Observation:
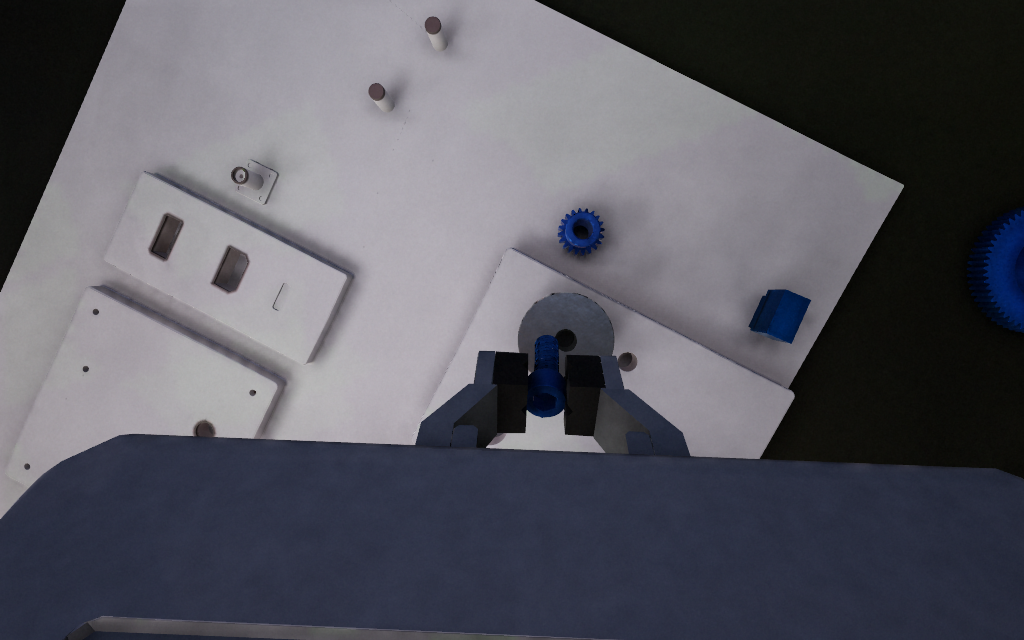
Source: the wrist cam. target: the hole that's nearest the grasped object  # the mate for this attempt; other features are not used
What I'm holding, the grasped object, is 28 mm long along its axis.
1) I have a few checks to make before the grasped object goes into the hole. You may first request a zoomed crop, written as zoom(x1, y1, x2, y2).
zoom(470, 260, 630, 420)
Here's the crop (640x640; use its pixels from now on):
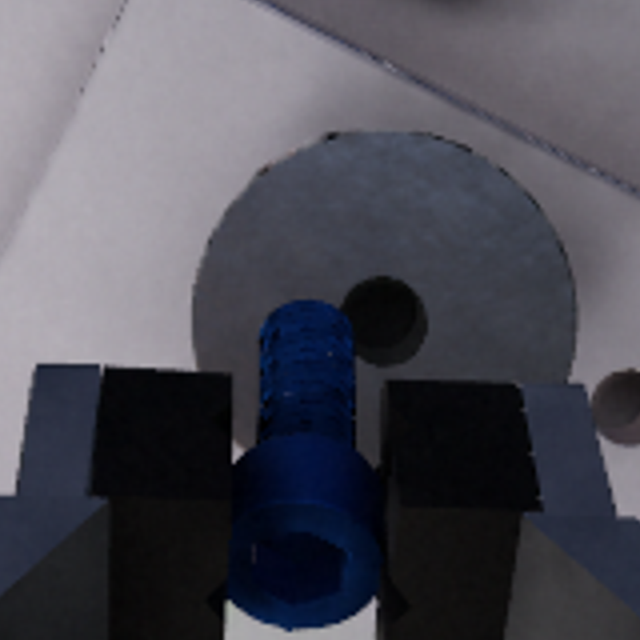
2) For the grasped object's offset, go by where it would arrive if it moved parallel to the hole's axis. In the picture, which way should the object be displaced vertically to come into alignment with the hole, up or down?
Down
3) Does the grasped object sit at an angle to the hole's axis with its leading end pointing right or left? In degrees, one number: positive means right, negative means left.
+1
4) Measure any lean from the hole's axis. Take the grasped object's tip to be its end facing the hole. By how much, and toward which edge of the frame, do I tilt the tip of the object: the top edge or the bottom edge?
31° toward the bottom edge
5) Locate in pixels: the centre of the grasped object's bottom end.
(306, 333)
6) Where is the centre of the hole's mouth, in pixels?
(383, 321)
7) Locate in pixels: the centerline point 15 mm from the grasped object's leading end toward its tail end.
(303, 450)
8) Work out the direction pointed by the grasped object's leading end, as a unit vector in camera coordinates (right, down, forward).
[0.07, -0.57, 0.82]
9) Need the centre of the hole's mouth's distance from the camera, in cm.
21.1 cm
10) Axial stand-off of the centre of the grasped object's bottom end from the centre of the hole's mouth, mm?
Unclear from nearly end-on: roughly 24 to 46 mm. A side view would help.
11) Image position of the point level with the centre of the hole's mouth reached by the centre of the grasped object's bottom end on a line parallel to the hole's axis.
(302, 297)
